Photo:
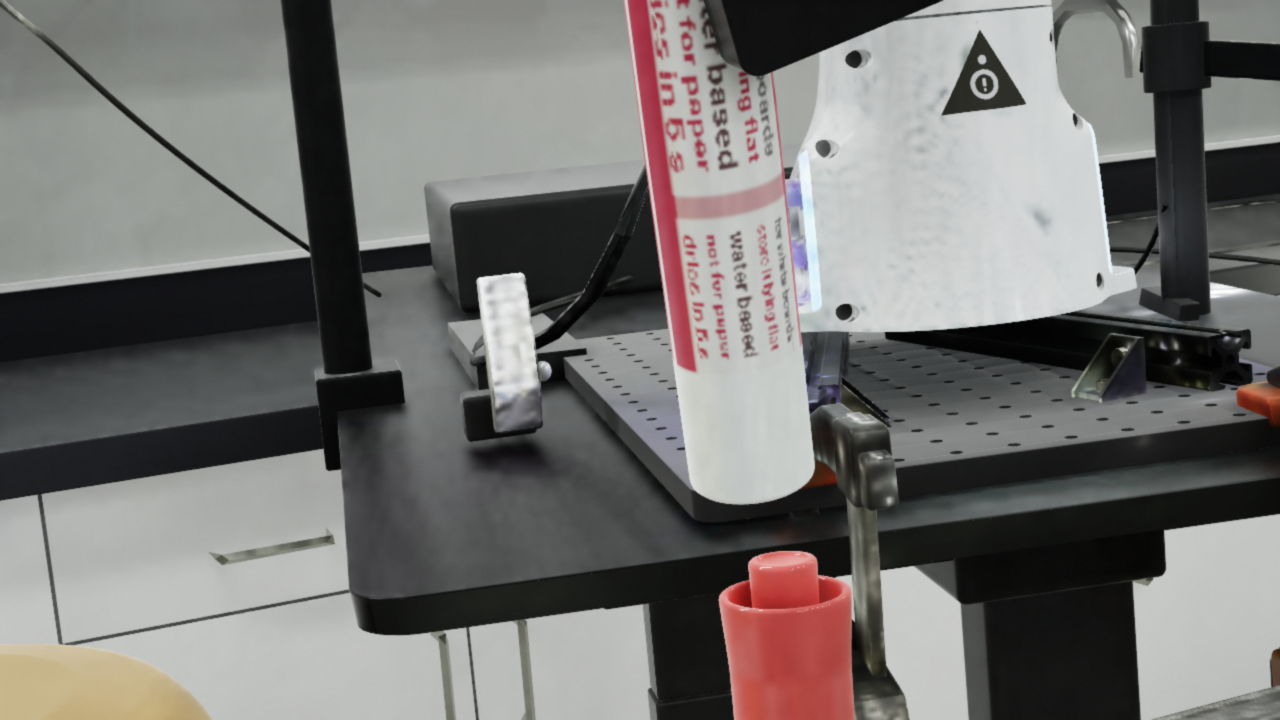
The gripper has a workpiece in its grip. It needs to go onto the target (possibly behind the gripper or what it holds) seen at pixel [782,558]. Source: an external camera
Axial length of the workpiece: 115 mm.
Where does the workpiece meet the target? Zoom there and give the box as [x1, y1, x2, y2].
[490, 150, 1010, 670]
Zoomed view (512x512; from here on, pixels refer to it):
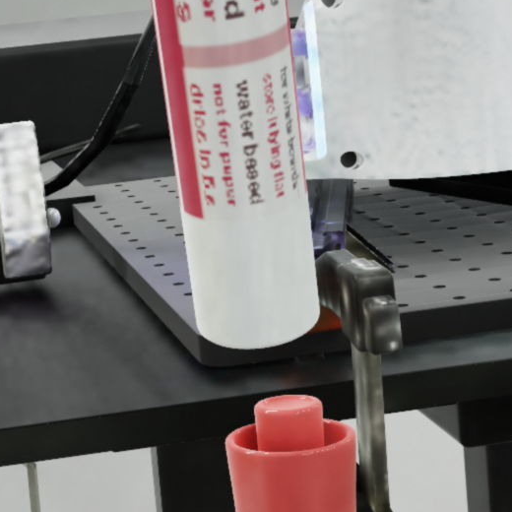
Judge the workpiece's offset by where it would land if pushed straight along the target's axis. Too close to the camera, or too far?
Too close.
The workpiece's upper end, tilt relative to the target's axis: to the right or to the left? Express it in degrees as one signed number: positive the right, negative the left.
-2.2
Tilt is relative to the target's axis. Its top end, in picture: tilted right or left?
left
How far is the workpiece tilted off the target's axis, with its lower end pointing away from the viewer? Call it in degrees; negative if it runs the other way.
+14.3
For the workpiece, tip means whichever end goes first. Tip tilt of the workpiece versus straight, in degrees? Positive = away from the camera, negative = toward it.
+14.3°
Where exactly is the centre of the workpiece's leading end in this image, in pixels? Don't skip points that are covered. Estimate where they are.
[258, 321]
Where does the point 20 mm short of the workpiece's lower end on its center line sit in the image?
[242, 188]
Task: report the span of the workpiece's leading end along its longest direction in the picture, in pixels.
123 px
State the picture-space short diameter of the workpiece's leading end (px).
55 px
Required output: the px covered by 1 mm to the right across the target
7.0
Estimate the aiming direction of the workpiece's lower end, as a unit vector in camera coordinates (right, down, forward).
[0.13, 0.91, 0.39]
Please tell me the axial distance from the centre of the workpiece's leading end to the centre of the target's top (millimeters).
14 mm
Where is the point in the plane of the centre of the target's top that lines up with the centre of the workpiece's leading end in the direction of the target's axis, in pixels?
[266, 418]
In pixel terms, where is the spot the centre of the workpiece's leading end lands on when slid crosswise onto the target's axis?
[280, 308]
